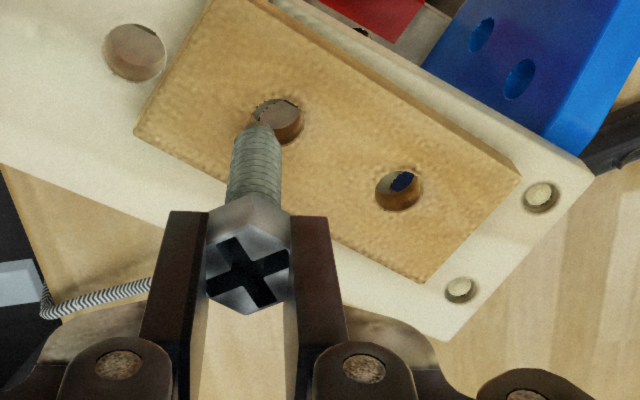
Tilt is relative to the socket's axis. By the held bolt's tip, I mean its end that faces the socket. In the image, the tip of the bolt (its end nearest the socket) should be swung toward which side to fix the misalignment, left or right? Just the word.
left
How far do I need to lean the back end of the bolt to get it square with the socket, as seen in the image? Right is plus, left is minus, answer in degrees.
3°
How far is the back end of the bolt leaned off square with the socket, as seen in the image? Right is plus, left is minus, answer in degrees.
-3°
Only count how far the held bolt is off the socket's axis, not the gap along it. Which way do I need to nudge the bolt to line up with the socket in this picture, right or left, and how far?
Right, 4.5 mm
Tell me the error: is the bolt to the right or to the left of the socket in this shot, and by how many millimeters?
To the left, 4.5 millimeters
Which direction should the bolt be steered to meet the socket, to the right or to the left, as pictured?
It should be steered to the right.
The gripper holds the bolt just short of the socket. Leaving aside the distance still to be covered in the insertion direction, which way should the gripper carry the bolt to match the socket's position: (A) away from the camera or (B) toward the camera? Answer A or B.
B
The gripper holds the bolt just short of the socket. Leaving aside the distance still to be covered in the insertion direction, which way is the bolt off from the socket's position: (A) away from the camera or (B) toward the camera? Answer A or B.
A
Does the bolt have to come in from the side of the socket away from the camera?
Yes
